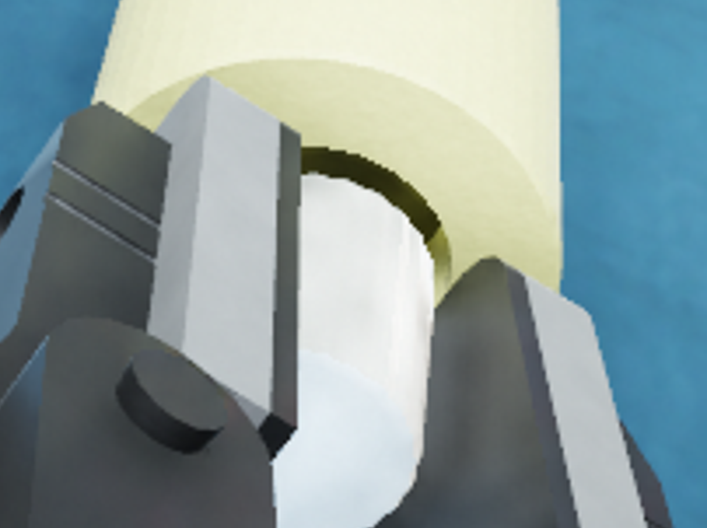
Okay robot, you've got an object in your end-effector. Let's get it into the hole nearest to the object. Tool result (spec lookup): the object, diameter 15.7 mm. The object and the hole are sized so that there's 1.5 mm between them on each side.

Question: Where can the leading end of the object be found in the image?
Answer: x=310, y=271
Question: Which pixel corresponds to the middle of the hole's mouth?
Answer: x=308, y=262
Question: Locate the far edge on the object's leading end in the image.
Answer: x=297, y=366
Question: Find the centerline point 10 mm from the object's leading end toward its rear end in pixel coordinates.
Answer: x=294, y=376
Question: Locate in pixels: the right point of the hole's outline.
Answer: x=451, y=282
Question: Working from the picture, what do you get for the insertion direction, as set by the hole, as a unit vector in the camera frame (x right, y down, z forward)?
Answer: [0.12, -0.48, 0.87]
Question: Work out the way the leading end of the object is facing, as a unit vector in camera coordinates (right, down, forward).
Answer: [0.13, -0.48, 0.87]
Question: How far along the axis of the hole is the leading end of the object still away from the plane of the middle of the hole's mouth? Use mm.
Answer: 4.2 mm
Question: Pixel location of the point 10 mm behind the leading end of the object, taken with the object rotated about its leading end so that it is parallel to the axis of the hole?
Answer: x=296, y=377
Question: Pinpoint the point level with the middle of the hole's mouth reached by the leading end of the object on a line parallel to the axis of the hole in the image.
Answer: x=315, y=230
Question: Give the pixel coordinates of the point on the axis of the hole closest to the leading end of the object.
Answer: x=302, y=303
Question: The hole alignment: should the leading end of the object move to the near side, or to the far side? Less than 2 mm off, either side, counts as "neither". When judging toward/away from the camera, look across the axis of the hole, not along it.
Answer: far side
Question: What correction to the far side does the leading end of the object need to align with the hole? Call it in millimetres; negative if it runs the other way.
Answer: 2.7
